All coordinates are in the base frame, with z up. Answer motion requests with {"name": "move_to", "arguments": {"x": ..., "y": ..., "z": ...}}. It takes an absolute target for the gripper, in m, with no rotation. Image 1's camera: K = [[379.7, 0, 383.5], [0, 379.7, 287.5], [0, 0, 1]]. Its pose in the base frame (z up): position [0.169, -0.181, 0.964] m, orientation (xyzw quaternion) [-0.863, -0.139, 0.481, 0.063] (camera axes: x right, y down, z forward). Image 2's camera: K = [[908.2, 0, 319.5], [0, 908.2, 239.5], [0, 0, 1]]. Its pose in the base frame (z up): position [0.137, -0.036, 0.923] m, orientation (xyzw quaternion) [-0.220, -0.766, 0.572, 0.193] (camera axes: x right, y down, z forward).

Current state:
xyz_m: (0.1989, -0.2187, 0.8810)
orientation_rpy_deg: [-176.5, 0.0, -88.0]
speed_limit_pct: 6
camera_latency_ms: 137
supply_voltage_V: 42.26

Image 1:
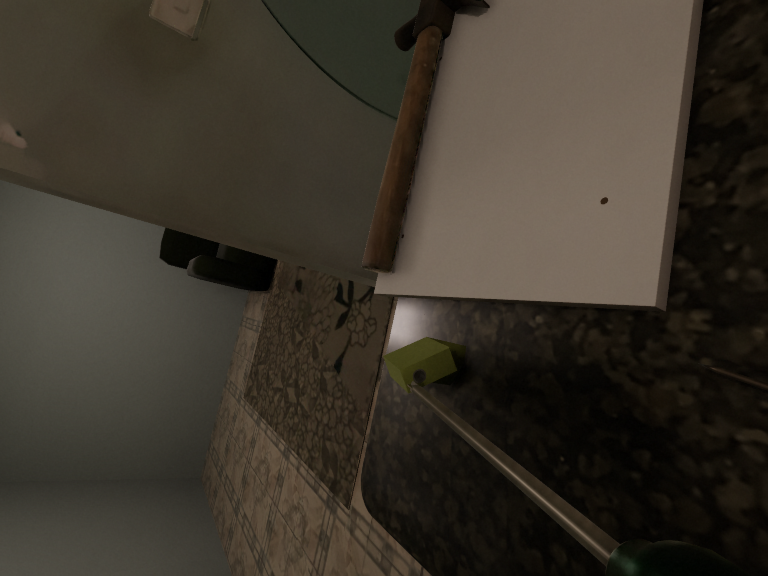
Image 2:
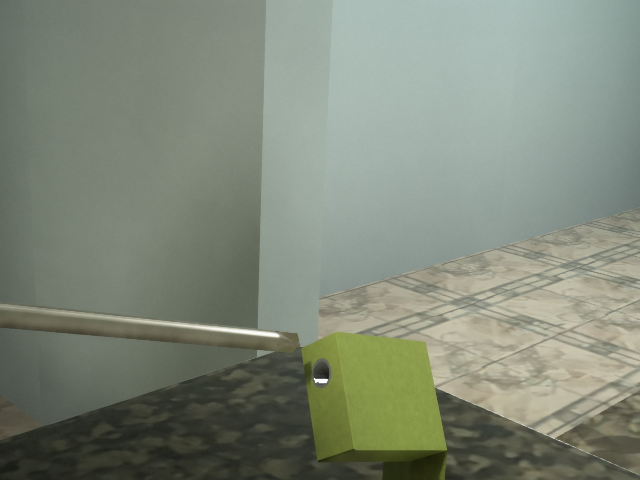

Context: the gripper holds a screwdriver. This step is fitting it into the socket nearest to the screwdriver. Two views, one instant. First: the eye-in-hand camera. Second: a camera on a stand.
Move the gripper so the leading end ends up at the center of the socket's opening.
{"name": "move_to", "arguments": {"x": 0.1934, "y": -0.2144, "z": 0.8724}}
